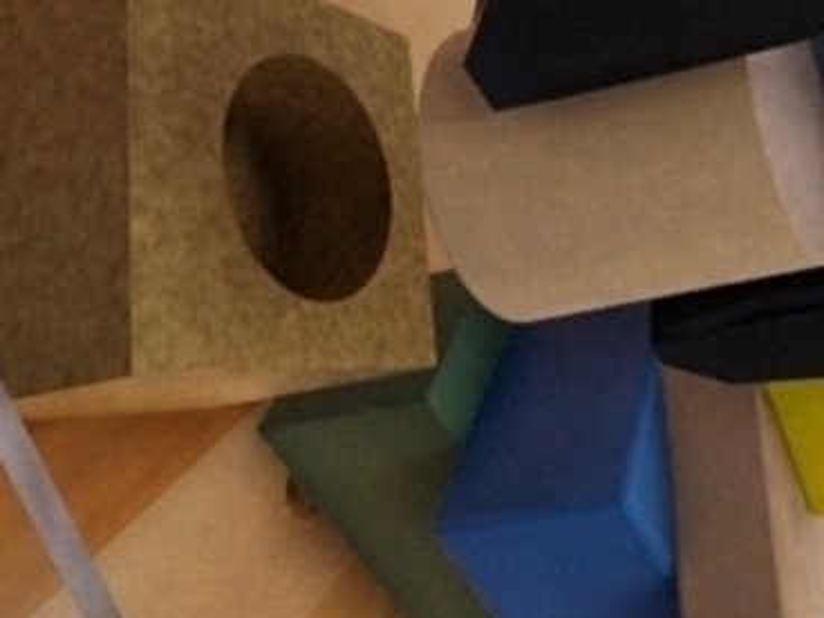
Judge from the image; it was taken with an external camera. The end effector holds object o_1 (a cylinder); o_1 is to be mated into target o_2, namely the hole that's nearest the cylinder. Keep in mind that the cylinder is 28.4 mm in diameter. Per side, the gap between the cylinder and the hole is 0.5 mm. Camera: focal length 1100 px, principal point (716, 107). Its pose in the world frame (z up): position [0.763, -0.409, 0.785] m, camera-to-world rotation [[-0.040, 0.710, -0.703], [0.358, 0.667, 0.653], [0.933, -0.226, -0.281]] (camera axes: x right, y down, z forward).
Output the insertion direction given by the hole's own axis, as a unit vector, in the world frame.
[0.00, 0.00, -1.00]
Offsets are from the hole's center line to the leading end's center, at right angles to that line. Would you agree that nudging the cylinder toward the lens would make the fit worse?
Yes
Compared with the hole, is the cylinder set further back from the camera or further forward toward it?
Further forward
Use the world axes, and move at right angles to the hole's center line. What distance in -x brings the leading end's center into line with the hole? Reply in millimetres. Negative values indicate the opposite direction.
14
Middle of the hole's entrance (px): (315, 176)
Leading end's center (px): (500, 174)
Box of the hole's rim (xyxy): [222, 53, 391, 302]
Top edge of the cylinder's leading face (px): (465, 30)
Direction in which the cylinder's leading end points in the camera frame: [-0.94, 0.22, 0.28]
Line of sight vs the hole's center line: 53 degrees
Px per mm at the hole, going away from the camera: 5.4
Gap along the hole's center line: 31 mm
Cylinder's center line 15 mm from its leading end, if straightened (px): (643, 140)
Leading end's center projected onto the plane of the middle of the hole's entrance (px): (237, 237)
